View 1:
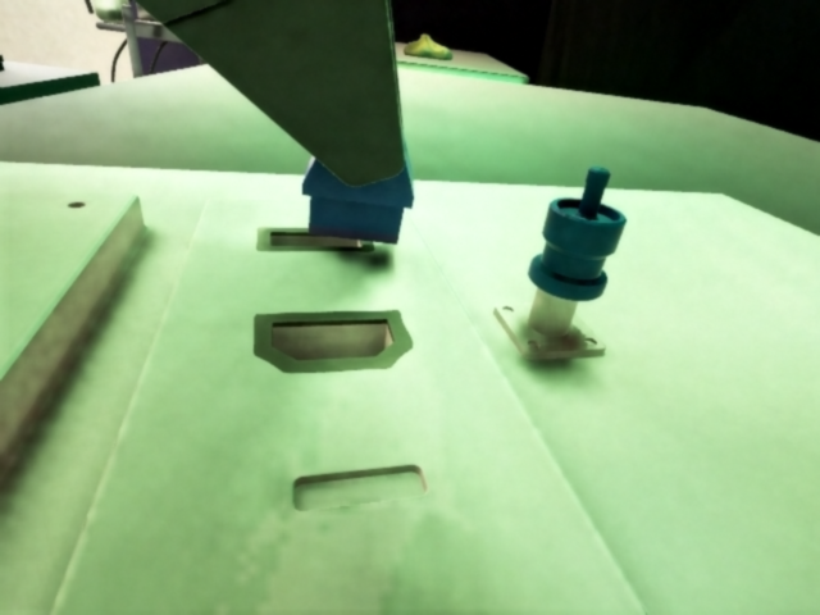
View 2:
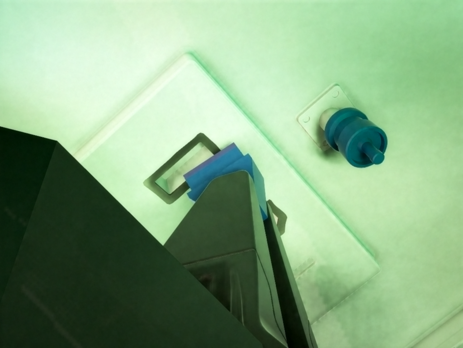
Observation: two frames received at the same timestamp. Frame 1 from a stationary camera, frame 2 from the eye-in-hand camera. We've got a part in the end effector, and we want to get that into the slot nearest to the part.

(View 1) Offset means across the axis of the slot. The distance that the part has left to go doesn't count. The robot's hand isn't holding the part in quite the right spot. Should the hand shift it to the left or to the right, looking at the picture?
It should shift it to the left.

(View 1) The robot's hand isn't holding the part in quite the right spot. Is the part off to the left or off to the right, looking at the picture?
It's off to the right.

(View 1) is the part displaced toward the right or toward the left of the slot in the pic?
toward the right

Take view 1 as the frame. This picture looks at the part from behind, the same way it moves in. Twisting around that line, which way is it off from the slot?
Clockwise.

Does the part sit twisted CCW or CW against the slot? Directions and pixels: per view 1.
It sits twisted 10° CW.

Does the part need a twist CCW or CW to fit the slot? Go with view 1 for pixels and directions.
It needs a 10° twist CCW.

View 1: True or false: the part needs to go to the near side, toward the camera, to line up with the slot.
False

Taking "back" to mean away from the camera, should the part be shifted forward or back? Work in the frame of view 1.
back

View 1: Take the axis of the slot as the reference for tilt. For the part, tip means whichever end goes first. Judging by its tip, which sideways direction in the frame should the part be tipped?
Right

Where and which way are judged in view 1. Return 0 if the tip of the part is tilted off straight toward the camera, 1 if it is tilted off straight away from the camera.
1
